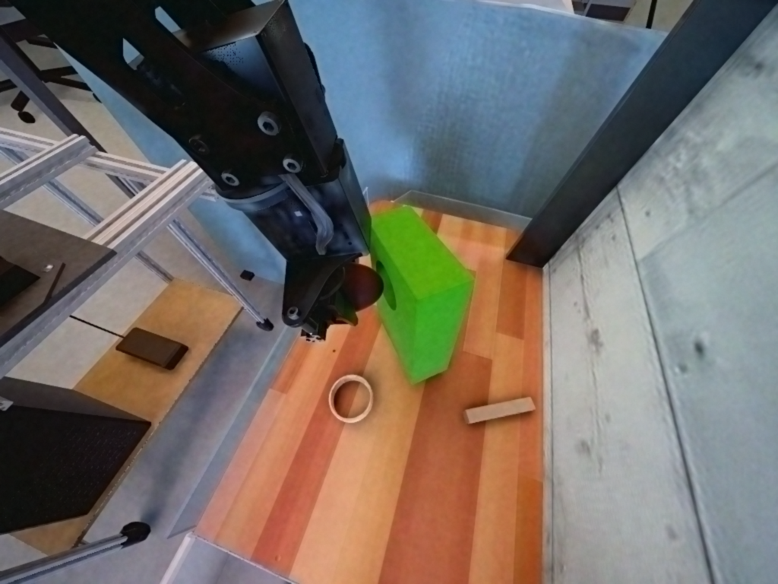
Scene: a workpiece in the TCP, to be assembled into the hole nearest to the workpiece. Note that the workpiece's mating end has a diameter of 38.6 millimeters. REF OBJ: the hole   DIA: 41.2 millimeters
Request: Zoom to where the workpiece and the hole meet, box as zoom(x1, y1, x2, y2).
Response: zoom(310, 240, 430, 360)
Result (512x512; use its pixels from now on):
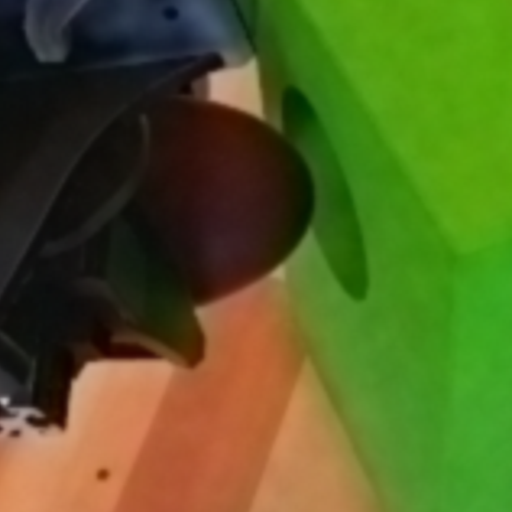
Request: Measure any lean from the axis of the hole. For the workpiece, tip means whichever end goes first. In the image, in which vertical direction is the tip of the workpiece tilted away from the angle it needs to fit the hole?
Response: Down
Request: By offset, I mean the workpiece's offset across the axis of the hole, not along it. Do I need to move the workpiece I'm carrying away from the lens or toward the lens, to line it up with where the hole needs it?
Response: I need to move it away from the lens.
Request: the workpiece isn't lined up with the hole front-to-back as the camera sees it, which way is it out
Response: forward, toward the camera
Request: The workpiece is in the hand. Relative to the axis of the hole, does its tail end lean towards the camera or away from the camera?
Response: Away
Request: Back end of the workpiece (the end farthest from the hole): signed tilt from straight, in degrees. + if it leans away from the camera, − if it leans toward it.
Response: 13°
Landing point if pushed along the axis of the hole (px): (331, 185)
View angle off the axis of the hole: 78°
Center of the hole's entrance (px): (322, 194)
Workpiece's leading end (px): (315, 190)
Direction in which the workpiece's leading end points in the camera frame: [1.00, -0.09, 0.00]
